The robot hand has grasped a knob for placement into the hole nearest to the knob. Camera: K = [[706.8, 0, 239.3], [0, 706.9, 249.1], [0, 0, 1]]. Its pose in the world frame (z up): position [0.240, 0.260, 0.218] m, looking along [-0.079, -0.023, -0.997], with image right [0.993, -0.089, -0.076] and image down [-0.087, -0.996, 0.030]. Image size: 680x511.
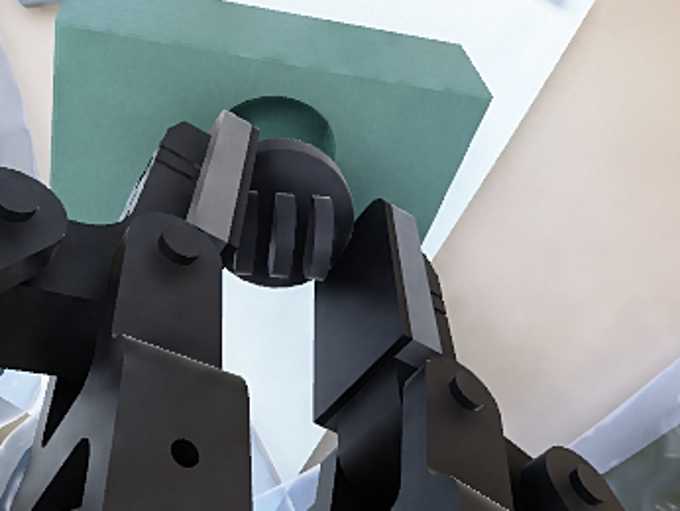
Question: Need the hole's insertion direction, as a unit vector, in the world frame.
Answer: [-0.04, 0.64, -0.77]

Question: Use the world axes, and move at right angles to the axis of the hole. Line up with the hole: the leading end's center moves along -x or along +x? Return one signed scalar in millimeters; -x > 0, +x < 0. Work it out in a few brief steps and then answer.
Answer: Move right ≈ -0.2 mm, along [1.00, 0.03, -0.02]
Move to the far side ≈ 1.7 mm, along [0.01, -0.77, -0.64]
x: -0.2 × 1.0 + 1.7 × 0.01 = -0.2 mm
So: 0.2

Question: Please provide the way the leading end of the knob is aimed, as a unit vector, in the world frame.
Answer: [-0.04, 0.41, -0.91]

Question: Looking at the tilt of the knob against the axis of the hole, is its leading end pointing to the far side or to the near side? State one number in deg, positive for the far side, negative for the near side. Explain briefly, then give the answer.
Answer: If it were straight, the knob would be seen about 38° from end-on
It's seen about 22° from end-on
Its tail end leans 38 - 22 = 16° to the near side, so its leading end points to the far side
So: 16
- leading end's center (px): (277,205)
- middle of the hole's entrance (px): (270,154)
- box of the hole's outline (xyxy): [204, 95, 335, 206]
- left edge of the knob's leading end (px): (206,214)
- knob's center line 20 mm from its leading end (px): (283,251)
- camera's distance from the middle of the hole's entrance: 15.1 cm
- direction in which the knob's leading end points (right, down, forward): [-0.01, -0.43, 0.90]
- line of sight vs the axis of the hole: 33 deg
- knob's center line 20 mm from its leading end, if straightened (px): (285,277)
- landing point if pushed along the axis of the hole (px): (270,147)
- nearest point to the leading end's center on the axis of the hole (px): (277,212)
